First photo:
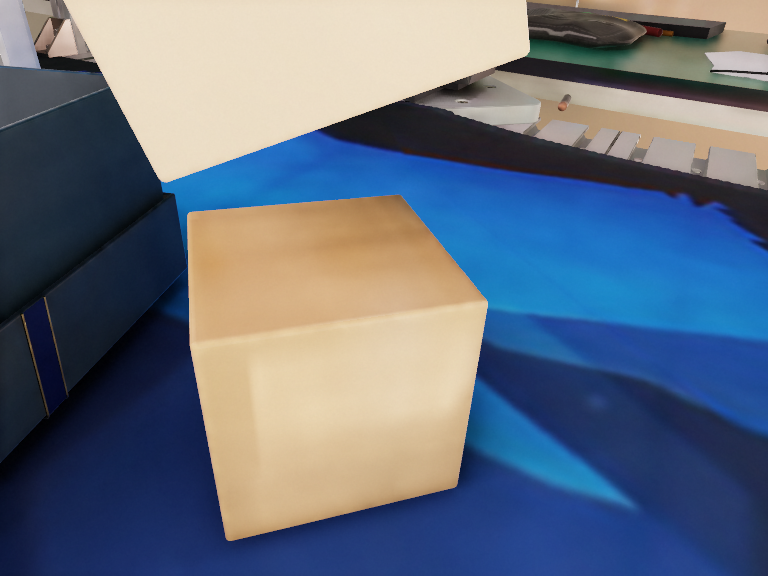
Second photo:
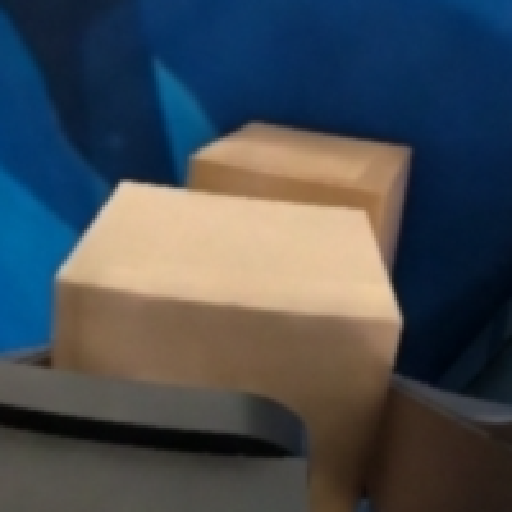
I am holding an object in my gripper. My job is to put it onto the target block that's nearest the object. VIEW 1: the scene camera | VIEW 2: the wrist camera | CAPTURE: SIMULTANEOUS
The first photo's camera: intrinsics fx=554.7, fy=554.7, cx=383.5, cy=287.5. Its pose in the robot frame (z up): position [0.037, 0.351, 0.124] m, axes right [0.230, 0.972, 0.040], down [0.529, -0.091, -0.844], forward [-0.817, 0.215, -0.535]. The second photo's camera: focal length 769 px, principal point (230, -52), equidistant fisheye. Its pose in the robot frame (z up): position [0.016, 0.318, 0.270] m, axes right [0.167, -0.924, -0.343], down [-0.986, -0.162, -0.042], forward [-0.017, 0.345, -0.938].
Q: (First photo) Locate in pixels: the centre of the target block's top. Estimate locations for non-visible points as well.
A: (320, 250)
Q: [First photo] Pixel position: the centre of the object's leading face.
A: (315, 75)
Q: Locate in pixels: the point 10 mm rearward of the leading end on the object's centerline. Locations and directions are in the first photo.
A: (298, 20)
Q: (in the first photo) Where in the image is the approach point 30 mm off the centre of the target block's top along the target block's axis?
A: (317, 123)
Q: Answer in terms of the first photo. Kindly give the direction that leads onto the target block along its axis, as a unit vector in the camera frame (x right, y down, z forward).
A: [-0.04, 0.84, 0.54]
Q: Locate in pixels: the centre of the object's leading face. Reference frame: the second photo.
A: (229, 307)
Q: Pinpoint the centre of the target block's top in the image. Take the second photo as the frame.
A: (272, 265)
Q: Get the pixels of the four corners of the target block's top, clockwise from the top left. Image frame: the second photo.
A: (188, 154), (387, 190), (356, 371), (171, 326)
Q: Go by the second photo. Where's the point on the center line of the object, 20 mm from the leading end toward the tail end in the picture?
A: (224, 344)
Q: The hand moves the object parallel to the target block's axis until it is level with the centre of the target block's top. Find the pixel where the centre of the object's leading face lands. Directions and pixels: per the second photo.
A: (276, 255)
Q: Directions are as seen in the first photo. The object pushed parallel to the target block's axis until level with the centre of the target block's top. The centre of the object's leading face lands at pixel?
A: (320, 258)
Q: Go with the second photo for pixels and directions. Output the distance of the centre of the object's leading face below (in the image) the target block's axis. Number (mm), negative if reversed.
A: -3.4
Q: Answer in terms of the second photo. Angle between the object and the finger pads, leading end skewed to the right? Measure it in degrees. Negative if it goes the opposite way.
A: 2
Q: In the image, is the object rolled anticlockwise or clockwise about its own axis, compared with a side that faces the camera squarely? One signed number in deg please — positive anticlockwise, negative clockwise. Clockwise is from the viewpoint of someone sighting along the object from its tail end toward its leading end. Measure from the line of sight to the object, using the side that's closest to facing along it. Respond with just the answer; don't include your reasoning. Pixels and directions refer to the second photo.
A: 1
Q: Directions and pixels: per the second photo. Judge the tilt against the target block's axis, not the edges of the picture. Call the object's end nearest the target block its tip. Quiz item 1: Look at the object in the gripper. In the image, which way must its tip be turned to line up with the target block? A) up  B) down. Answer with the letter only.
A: B
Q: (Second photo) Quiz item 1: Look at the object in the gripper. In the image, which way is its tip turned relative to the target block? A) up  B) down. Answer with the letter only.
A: A
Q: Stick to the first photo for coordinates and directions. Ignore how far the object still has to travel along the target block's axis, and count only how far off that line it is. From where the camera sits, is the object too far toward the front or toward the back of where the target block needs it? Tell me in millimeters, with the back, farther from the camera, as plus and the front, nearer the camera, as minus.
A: -3.6 mm
